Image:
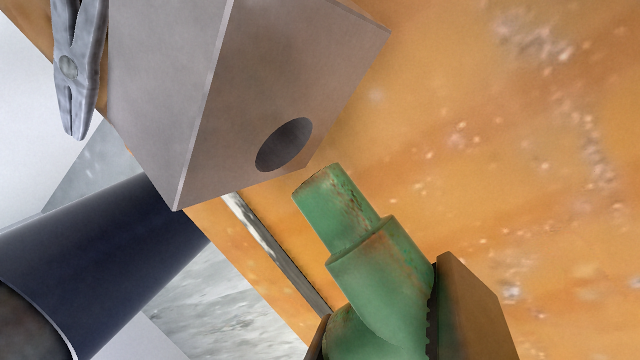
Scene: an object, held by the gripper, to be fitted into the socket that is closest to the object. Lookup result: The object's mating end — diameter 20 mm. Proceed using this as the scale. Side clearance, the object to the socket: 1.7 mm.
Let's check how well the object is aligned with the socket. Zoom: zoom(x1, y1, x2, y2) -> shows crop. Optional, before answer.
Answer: zoom(190, 10, 540, 360)
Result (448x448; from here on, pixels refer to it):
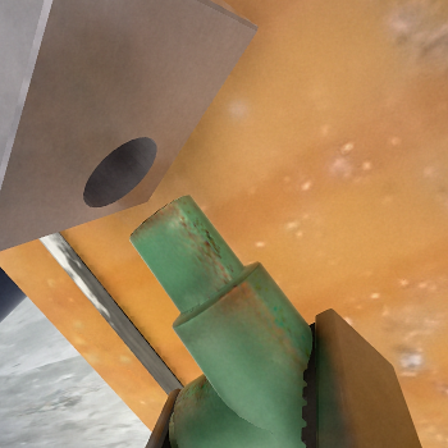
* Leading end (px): (159, 216)
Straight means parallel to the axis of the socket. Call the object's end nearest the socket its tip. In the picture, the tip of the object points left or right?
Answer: right
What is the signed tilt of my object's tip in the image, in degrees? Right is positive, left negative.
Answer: 6°
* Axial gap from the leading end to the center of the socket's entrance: 13.2 mm
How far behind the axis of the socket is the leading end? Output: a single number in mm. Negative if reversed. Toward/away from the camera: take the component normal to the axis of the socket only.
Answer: 6.6
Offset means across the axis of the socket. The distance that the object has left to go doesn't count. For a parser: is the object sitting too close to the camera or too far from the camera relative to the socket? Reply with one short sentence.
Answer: It is too far from the camera.
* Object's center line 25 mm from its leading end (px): (217, 295)
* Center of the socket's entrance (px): (122, 174)
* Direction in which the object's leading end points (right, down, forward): [-0.59, -0.79, 0.16]
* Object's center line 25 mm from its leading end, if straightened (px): (226, 288)
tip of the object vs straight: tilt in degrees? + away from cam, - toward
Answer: -6°
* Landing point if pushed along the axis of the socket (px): (128, 183)
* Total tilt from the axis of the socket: 9°
